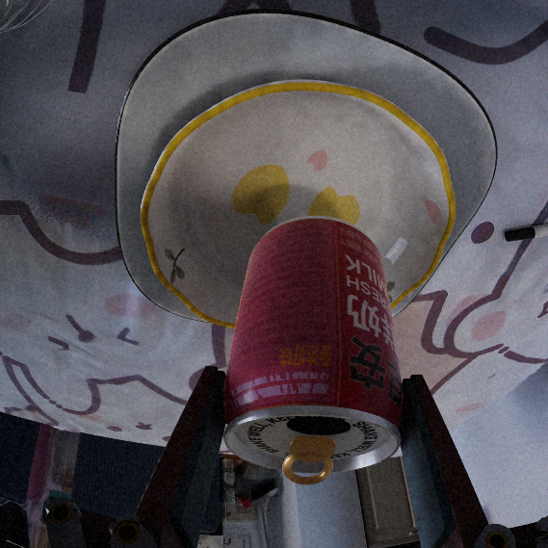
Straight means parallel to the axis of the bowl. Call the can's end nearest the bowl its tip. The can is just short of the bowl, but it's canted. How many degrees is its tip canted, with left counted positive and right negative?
-7.0°
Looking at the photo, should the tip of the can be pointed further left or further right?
It should be pointed further left.
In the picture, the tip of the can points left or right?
right
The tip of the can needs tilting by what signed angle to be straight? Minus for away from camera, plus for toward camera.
+2.4°
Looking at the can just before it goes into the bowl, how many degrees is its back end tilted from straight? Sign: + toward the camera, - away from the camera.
+2.4°
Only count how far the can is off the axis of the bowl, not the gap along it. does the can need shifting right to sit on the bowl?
no
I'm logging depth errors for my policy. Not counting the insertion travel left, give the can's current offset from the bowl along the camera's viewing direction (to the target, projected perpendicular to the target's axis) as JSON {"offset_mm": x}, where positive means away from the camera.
{"offset_mm": 14.3}
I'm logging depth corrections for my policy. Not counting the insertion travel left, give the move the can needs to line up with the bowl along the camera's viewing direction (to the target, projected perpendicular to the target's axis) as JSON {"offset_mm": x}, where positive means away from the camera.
{"offset_mm": -14.3}
